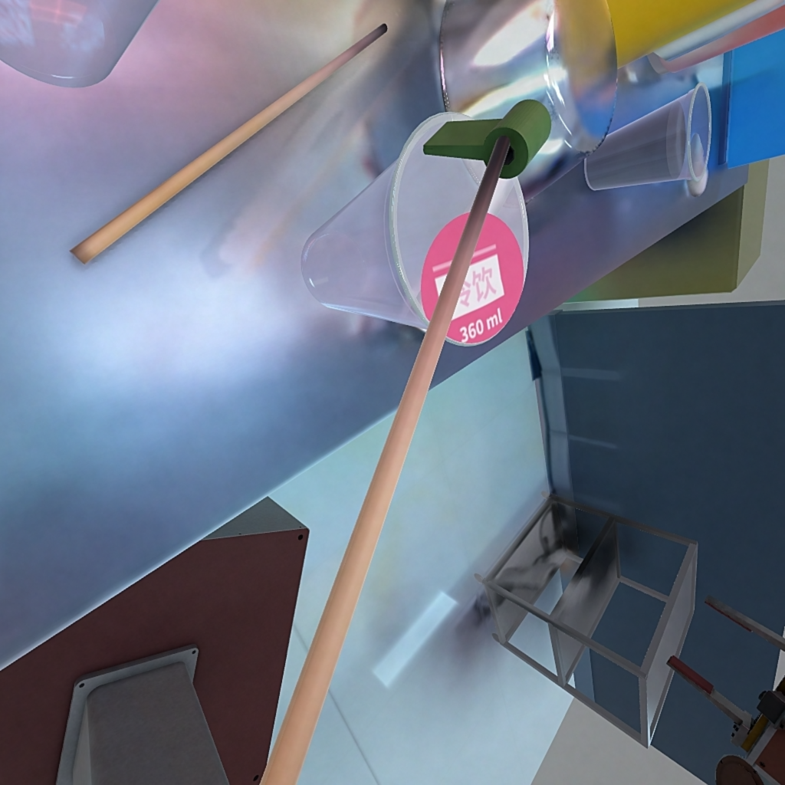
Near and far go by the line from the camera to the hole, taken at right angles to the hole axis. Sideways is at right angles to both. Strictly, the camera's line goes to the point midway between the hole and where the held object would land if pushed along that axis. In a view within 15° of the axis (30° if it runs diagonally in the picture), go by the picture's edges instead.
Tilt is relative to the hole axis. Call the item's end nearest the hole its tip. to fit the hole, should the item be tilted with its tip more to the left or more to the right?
right

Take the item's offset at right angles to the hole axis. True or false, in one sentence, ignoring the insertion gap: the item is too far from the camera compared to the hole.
False, it is not too far from the camera.
